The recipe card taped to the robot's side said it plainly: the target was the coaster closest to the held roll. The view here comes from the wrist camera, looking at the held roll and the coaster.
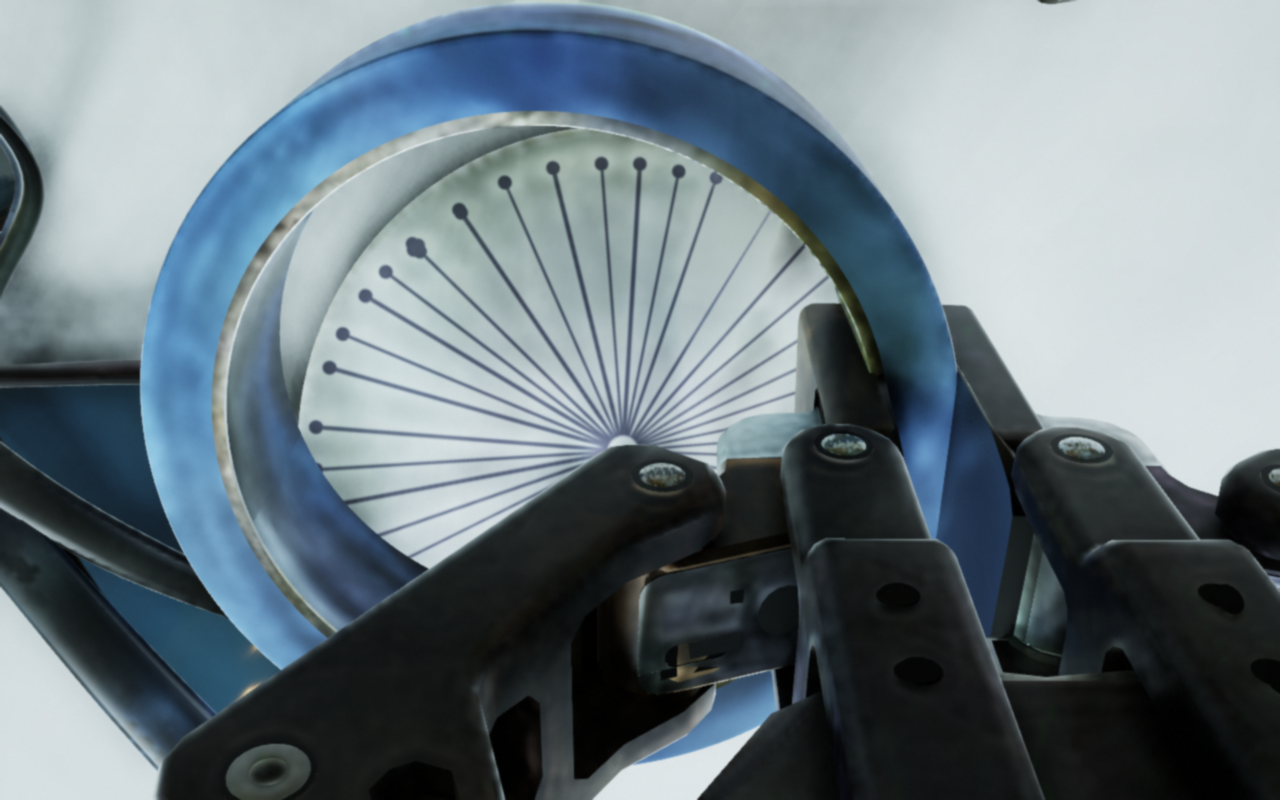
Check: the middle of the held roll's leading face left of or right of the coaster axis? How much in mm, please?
Left, 12.0 mm
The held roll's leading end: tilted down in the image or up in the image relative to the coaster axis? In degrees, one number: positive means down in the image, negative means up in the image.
-19
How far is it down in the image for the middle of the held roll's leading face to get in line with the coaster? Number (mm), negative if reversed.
+15.5
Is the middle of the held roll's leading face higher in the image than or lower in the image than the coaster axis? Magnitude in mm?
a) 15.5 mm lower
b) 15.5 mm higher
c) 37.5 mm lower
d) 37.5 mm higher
b
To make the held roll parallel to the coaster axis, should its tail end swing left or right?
Right
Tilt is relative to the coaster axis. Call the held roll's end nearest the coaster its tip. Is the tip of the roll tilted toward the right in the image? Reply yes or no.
yes
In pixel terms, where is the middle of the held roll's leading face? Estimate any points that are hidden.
(563, 366)
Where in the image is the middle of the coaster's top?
(624, 449)
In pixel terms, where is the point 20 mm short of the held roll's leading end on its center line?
(555, 430)
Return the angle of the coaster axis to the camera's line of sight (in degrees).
10°
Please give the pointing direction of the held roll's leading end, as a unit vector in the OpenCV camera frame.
[-0.01, -0.40, 0.91]
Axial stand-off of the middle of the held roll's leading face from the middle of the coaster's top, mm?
Can't tell exactly when looking along the axis: about 15 to 37 mm. A look from the side would help.
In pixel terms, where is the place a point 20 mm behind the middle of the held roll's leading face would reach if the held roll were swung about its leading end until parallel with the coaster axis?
(575, 377)
